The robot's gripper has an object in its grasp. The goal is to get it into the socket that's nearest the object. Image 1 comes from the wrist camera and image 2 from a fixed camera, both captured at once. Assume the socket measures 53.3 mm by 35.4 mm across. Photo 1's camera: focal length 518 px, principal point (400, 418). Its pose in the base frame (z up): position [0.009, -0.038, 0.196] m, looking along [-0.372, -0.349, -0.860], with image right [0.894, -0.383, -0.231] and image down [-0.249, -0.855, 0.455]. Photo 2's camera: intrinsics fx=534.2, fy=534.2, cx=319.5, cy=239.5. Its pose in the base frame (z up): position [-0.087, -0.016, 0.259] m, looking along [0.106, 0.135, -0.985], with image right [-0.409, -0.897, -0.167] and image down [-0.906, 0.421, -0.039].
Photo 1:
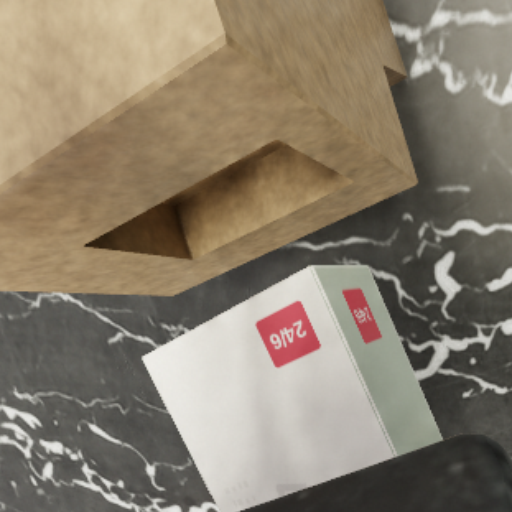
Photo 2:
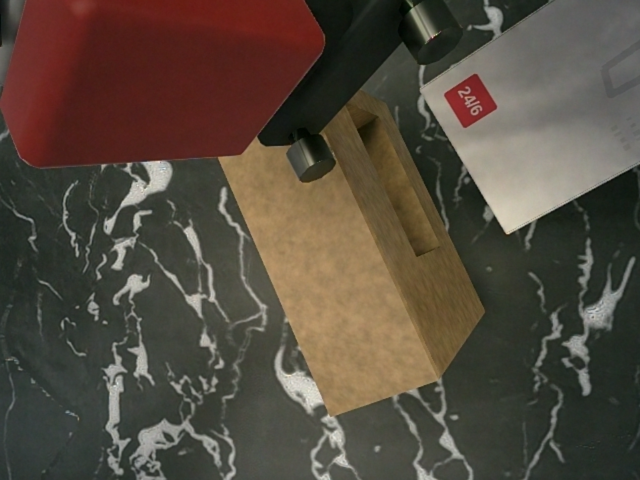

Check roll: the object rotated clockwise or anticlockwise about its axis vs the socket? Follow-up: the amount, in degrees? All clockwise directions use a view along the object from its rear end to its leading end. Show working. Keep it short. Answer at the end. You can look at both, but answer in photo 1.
Across its leading end, its midline runs from (186, 347) to (343, 263)
Matched to the socket, that would run from (186, 347) to (343, 263)
So it's rolled about 0°
So: 0°

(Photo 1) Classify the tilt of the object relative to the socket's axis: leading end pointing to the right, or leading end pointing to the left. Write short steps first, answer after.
Leading end at (259, 308)
30 mm back along its center line: (308, 413)
If it were straight, that would be at (296, 418)
The difference has a component of 13.1 px to the right
At about 3.83 px/mm, that's 13.1 / 3.83 = 3.4 mm
Its rear end leans asin(3.4 / 30) = 7° that way, so its leading end points to the left
So: Left

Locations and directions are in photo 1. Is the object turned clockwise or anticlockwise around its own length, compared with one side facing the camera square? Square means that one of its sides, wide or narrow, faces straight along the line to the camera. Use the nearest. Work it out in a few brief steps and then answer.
Across its leading end, its midline runs from (186, 347) to (343, 263)
Square to the camera, that would run from (161, 349) to (351, 270)
So it's rolled about 31° anticlockwise
So: Anticlockwise

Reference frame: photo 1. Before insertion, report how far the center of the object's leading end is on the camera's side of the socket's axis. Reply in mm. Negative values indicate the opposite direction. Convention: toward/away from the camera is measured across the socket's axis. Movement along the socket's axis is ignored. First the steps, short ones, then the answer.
Photo 1: leading end at (259, 308), socket at (225, 212)
Photo 2: leading end at (466, 165), socket at (395, 179)
Let g be the gap along the axis, d the offset away from photo 1's camera, and s the offset to the right in photo 1
s ≈ 0.2 mm
In photo 1 it looks 23.8 mm out along the axis: 0.94 g + 0.34 d = 23.8
In photo 2 it looks 7.0 mm across the axis (down is positive): 0.66 d - 0.75 s = 7.0
Solving: g = 21.4 mm, d = 10.8 mm
So: -10.8

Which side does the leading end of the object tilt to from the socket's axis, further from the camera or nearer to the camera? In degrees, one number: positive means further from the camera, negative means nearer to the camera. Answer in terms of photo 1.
-1

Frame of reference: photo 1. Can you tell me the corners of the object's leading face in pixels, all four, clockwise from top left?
(139, 357), (311, 263), (368, 264), (223, 339)

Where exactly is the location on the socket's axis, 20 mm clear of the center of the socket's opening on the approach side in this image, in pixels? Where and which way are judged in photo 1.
(254, 295)

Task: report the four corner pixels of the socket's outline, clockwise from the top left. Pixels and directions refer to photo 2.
(343, 100), (378, 116), (441, 247), (416, 257)

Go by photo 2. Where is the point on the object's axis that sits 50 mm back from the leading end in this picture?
(614, 76)

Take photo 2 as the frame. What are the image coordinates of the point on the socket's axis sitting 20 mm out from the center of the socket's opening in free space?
(450, 150)

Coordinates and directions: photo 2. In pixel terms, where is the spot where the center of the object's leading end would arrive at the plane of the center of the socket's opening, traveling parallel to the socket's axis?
(409, 194)

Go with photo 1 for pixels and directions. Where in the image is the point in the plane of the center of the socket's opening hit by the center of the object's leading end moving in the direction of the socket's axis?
(231, 227)

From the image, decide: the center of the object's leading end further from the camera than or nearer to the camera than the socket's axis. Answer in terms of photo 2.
Further
